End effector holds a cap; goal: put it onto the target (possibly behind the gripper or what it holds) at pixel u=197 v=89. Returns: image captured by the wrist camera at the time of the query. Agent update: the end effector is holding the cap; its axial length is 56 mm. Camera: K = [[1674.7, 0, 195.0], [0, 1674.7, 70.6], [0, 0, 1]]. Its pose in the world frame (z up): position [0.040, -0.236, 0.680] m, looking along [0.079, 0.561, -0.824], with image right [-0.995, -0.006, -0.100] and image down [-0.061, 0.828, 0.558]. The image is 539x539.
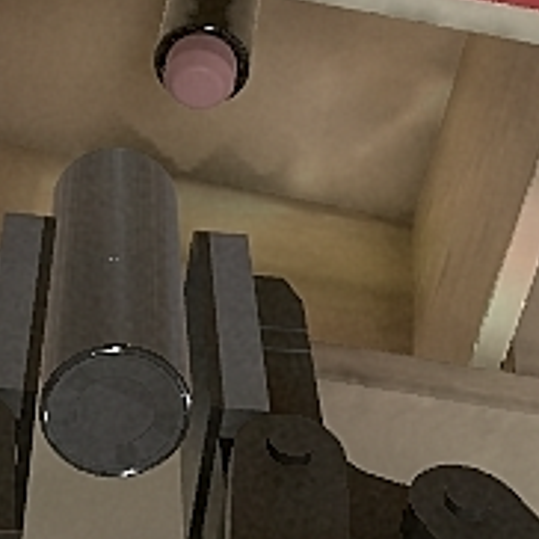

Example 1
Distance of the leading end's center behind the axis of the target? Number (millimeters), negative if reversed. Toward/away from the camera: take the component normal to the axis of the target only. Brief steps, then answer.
Leading end at (114, 204), target at (197, 89)
Gap along the axis ≈ 28.2 mm
Pushed straight on, it lands at (139, 95)
Its miss has a component of 17.4 px away from the viewer
Scale that way ≈ 5.04 px/mm
Offset = 17.4 / 5.04 = 3.5 mm
So: 3.5
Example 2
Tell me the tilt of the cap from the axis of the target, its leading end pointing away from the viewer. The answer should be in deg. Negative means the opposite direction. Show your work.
Leading end at (114, 204)
50 mm back along its center line: (115, 385)
If it were straight, that would be at (58, 456)
The difference has a component of 69.9 px toward the viewer
At about 5.74 px/mm, that's 69.9 / 5.74 = 12.2 mm
Its back end leans asin(12.2 / 50) = 14° that way, so its leading end points away from the viewer
So: 14
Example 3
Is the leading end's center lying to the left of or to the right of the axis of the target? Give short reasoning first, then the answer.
Leading end at (114, 204), target at (197, 89)
Gap along the axis ≈ 28.2 mm
Pushed straight on, it lands at (139, 95)
Its miss has a component of 56.0 px to the left
Scale that way ≈ 6.19 px/mm
Offset = 56.0 / 6.19 = 9.0 mm
So: Left
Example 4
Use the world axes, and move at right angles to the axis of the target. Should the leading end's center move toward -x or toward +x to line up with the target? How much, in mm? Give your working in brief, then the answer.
Move to the right ≈ 9.1 mm, along [-0.99, 0.16, 0.00]
Move away from the viewer ≈ -3.5 mm, along [0.16, 0.99, 0.00]
x: 9.1 × -0.99 + -3.5 × 0.16 = -9.6 mm
So: -x, 9.6 mm
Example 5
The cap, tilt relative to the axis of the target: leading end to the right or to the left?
Left
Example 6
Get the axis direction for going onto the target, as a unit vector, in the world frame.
[0.00, 0.00, -1.00]
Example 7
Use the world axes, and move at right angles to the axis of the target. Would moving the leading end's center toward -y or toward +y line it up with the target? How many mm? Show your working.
Move to the right ≈ 9.1 mm, along [-0.99, 0.16, 0.00]
Move away from the viewer ≈ -3.5 mm, along [0.16, 0.99, 0.00]
y: 9.1 × 0.16 + -3.5 × 0.99 = -2.0 mm
So: -y, 2.0 mm
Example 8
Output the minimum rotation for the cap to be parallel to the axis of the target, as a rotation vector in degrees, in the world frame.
[-13, 8, 0]
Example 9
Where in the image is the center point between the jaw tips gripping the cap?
(118, 313)
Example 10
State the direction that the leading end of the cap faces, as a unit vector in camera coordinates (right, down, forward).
[-0.05, -0.36, 0.93]
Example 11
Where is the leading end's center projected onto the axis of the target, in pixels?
(178, 198)
